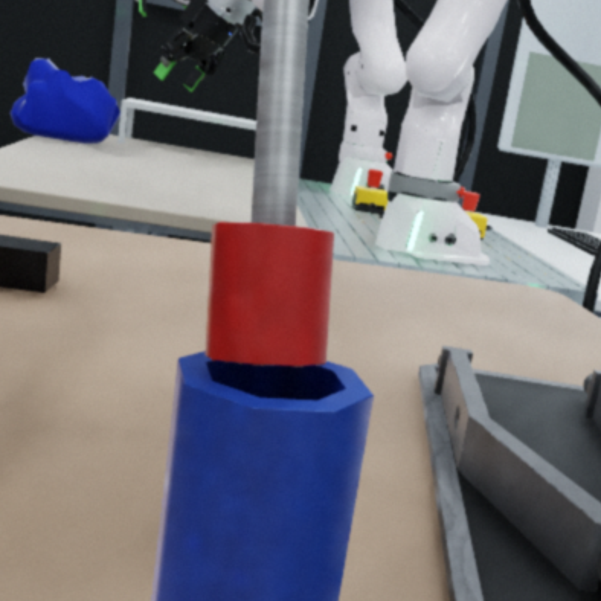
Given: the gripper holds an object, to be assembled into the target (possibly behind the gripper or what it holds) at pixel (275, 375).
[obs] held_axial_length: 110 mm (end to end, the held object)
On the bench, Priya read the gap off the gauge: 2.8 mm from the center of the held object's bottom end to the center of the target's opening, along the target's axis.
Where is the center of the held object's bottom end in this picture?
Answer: (265, 360)
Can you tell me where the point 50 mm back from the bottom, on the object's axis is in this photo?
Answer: (283, 41)
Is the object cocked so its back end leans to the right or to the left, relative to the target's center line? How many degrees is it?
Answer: left, 5°
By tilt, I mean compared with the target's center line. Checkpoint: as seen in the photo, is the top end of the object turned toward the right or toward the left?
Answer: left
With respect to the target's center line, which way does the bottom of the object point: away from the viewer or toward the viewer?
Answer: toward
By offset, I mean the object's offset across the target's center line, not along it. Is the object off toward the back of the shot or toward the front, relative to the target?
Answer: Toward the front
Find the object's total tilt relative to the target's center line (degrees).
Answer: 13°
